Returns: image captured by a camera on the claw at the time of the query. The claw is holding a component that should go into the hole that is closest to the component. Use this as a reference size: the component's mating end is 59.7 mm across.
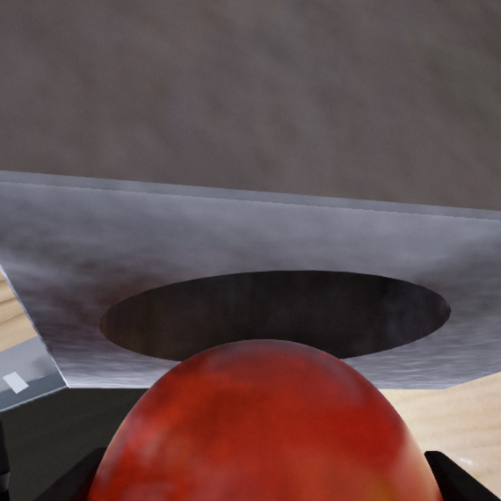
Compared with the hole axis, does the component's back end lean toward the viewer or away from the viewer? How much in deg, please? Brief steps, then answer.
If it were straight, the component would be seen about 76° from end-on
It's seen about 82° from end-on
Its back end leans 82 - 76 = 6° away from the viewer, so its leading end points toward the viewer
Answer: 6 degrees away
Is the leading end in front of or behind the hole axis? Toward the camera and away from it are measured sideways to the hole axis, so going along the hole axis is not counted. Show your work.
Leading end at [257, 341], hole at [273, 331]
Gap along the axis ≈ 2.4 mm
Pushed straight in, it lands at [257, 328]
Its miss has a component of 3.6 px toward the viewer
Scale that way ≈ 1.4 px/mm
Offset = 3.6 / 1.4 = 2.6 mm
Answer: in front
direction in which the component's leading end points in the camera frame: [-0.03, -0.95, 0.30]
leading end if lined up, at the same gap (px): [274, 344]
